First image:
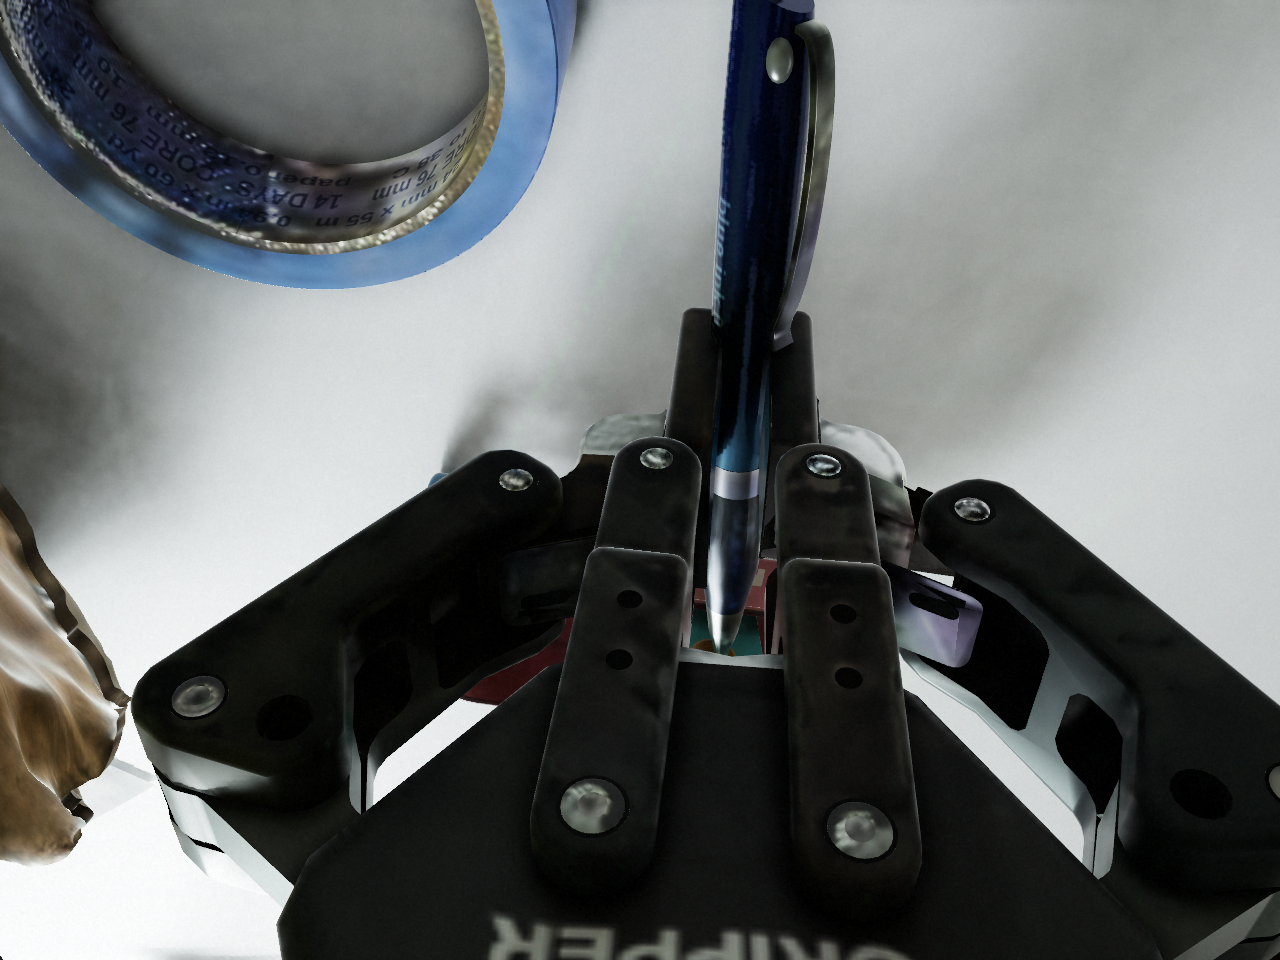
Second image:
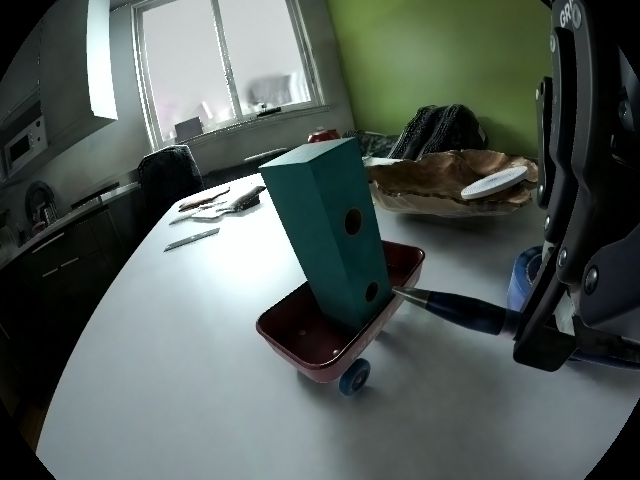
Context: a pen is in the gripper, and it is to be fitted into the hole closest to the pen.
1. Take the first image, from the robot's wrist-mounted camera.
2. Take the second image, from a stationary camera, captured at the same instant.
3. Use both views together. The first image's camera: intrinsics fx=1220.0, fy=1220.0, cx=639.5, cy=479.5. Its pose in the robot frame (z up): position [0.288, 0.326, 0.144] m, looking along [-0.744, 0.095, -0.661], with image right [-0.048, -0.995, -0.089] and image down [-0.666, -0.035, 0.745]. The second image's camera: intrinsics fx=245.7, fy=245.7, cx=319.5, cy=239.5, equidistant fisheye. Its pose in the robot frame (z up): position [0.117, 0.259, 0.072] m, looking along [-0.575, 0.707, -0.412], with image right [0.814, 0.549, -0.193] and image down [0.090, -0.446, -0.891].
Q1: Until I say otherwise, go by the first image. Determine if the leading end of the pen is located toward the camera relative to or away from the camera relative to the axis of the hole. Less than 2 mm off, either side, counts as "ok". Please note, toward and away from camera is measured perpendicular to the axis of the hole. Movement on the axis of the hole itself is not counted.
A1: Toward
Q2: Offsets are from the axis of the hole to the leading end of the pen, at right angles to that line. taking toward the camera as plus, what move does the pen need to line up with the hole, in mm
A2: -5 mm
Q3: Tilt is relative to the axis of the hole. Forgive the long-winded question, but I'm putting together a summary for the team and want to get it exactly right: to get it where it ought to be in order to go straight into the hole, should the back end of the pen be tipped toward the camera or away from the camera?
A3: Toward
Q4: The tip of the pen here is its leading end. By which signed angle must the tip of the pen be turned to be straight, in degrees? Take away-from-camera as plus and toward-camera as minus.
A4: +5°
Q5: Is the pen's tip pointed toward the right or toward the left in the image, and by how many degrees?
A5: Toward the right, 10°
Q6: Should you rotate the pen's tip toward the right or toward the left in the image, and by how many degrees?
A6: Toward the left, 10°
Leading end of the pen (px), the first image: (721,653)
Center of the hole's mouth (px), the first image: (712,659)
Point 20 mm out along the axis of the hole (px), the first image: (732,603)
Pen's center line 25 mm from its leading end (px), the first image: (728,562)
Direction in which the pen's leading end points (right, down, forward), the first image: [-0.01, 0.75, 0.66]
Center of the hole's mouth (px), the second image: (371,291)
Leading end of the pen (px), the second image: (392,289)
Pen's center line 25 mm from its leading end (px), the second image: (452,307)
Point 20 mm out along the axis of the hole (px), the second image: (413,306)
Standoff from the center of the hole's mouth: 11 mm
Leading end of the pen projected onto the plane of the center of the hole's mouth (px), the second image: (370,281)
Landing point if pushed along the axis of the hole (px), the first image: (711,682)
